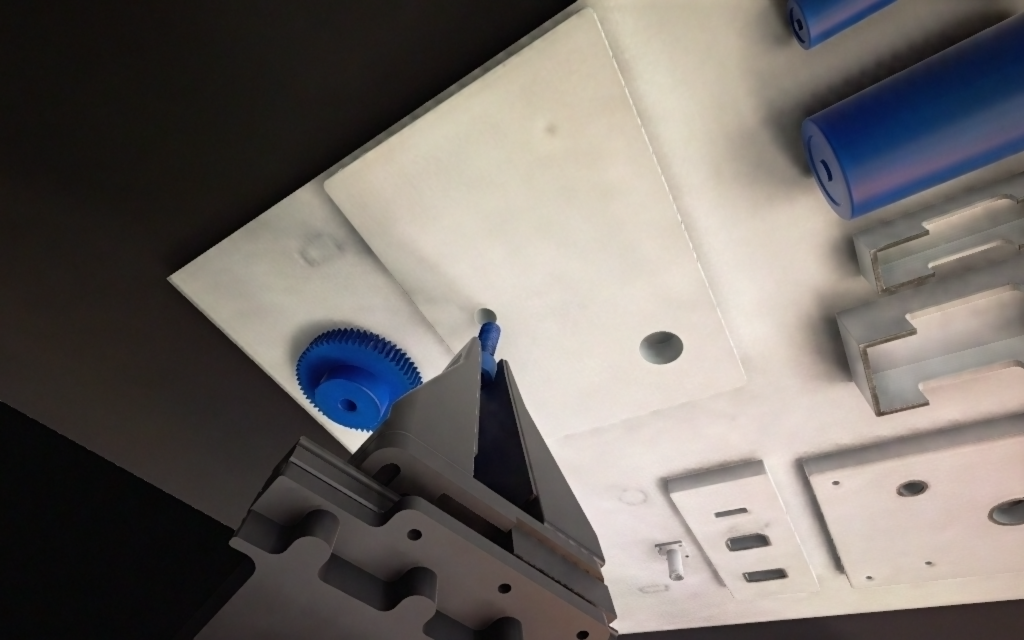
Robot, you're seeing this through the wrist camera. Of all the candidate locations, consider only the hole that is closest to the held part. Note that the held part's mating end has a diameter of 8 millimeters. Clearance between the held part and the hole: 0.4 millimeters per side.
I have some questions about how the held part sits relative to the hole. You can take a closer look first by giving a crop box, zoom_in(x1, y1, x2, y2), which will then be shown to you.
zoom_in(450, 280, 550, 380)
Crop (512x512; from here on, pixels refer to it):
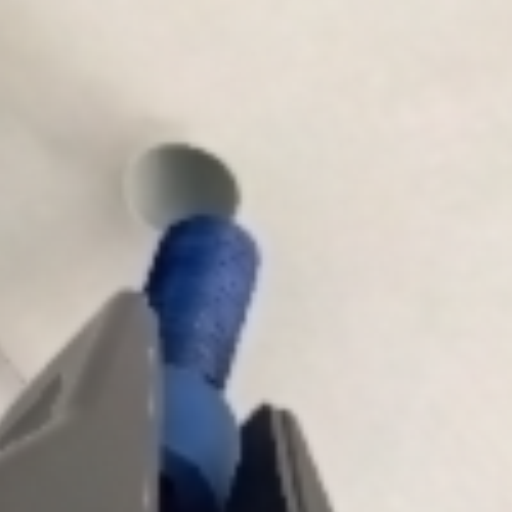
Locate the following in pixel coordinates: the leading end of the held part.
(209, 255)
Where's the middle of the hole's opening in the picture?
(181, 192)
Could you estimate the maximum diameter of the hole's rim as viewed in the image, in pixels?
113 px
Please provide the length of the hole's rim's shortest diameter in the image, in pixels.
90 px
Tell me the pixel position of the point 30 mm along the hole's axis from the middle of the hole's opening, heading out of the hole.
(99, 435)
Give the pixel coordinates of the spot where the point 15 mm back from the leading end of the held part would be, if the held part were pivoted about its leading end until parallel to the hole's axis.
(171, 377)
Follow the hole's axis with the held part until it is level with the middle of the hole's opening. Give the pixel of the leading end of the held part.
(226, 201)
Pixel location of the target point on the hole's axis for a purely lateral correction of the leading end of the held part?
(163, 246)
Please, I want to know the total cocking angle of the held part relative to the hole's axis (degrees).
1°
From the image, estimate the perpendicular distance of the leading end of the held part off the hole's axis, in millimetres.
3.6 mm
